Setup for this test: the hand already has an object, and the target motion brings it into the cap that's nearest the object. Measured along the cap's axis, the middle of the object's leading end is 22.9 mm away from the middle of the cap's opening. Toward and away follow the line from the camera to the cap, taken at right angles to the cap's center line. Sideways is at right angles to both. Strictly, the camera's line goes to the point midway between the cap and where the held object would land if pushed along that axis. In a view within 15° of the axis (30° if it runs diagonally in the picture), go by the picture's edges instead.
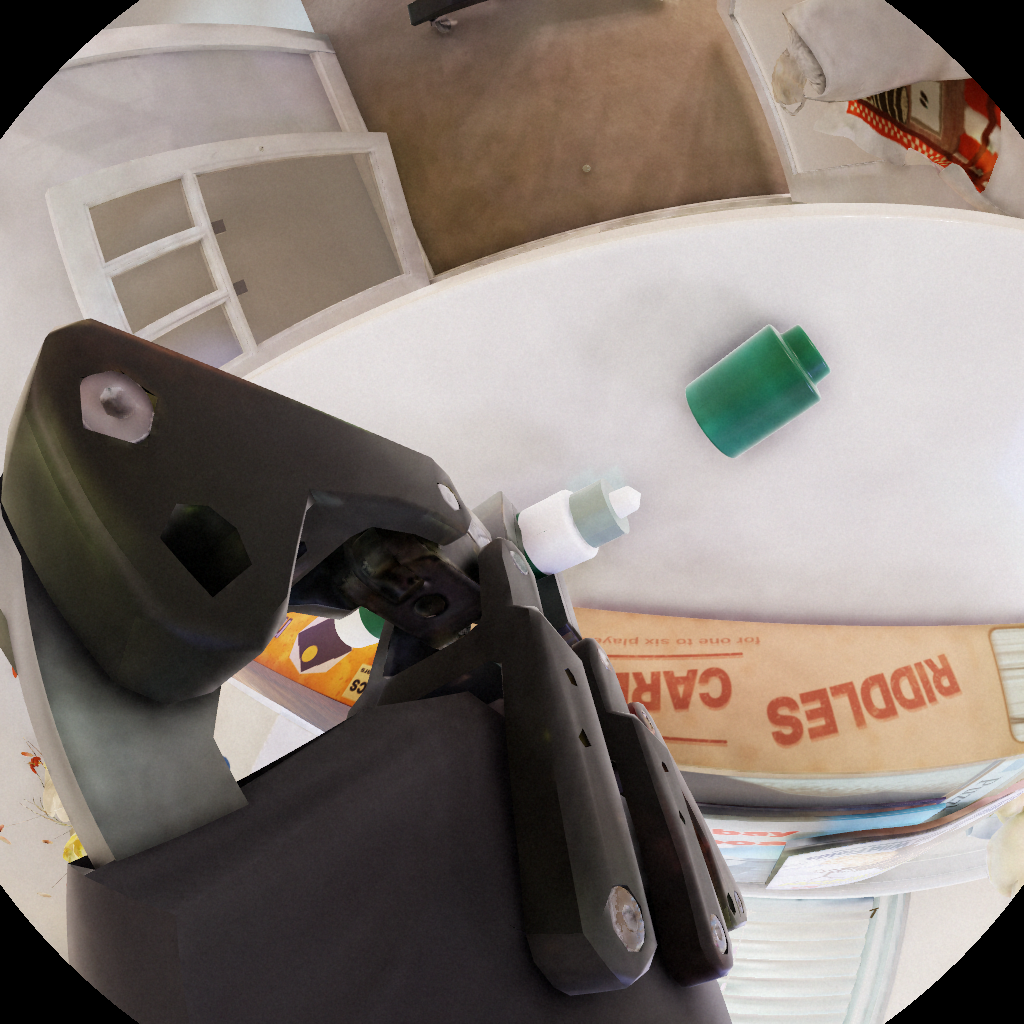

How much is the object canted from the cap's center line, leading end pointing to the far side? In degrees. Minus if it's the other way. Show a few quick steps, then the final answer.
Leading end at (640, 493)
50 mm back along its center line: (475, 571)
If it were straight, that would be at (518, 569)
The difference has a component of 45.1 px to the near side
At about 2.66 px/mm, that's 45.1 / 2.66 = 17.0 mm
Its back end leans asin(17.0 / 50) = 20° that way, so its leading end points to the far side
Final answer: 20

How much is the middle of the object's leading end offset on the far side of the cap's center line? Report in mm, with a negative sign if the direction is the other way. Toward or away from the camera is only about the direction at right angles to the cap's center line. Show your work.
Leading end at (640, 493), cap at (711, 421)
Gap along the axis ≈ 22.9 mm
Pushed straight in, it lands at (719, 442)
Its miss has a component of 4.9 px to the near side
Scale that way ≈ 1.37 px/mm
Offset = 4.9 / 1.37 = 3.6 mm
Final answer: -3.6

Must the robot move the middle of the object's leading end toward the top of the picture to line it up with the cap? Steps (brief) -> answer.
Leading end at (640, 493), cap at (711, 421)
Gap along the axis ≈ 22.9 mm
Pushed straight in, it lands at (719, 442)
Its miss has a component of 21.3 px toward the bottom of the picture
Scale that way ≈ 4.79 px/mm
Offset = 21.3 / 4.79 = 4.4 mm
Final answer: Yes

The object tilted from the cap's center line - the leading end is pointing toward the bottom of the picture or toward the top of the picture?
Down

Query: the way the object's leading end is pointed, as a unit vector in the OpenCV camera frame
[0.80, -0.41, -0.44]
